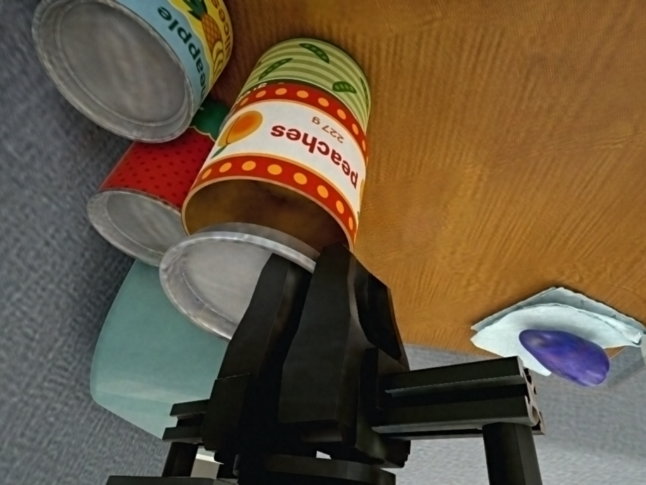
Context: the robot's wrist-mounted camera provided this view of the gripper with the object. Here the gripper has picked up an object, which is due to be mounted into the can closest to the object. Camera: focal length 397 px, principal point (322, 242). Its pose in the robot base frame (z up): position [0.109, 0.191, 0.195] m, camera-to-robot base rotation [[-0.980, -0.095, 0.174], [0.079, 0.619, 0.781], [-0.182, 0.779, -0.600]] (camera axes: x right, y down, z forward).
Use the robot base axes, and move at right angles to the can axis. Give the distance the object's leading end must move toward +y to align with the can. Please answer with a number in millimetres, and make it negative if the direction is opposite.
-1.3

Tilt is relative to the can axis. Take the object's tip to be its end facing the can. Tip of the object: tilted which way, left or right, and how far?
3° to the right

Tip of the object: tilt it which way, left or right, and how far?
3° to the left

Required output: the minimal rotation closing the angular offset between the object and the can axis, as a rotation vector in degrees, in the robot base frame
[-6, -1, 0]

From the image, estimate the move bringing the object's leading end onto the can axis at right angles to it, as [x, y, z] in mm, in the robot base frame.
[3.5, -1.3, 0.0]

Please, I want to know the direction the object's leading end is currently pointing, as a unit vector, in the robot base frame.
[-0.02, 0.10, -0.99]

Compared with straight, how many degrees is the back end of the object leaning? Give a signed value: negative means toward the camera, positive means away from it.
-5°

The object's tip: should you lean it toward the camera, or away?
toward
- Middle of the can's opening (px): (267, 241)
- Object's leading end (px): (263, 285)
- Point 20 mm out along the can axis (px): (251, 286)
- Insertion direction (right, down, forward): [0.18, -0.78, 0.60]
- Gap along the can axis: 18.5 mm
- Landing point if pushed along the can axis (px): (276, 244)
